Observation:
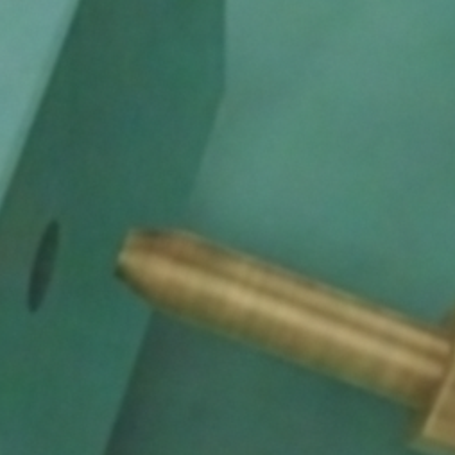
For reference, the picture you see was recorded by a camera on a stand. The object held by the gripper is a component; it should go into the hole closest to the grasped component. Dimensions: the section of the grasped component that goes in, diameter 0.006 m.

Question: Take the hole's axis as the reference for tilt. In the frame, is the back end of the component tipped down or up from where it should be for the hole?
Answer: down

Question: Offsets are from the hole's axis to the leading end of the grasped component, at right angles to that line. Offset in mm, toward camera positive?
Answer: -1.6 mm
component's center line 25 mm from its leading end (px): (440, 373)
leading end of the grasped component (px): (121, 252)
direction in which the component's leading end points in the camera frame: [-0.93, -0.35, -0.12]
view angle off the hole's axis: 78 degrees
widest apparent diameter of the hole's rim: 98 px
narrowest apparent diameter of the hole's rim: 21 px
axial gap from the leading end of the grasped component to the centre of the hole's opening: 4.9 mm

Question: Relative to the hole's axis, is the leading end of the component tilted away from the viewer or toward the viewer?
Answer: toward

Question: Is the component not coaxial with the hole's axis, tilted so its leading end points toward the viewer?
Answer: yes
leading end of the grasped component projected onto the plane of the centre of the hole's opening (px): (56, 235)
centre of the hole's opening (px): (43, 266)
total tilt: 14 degrees
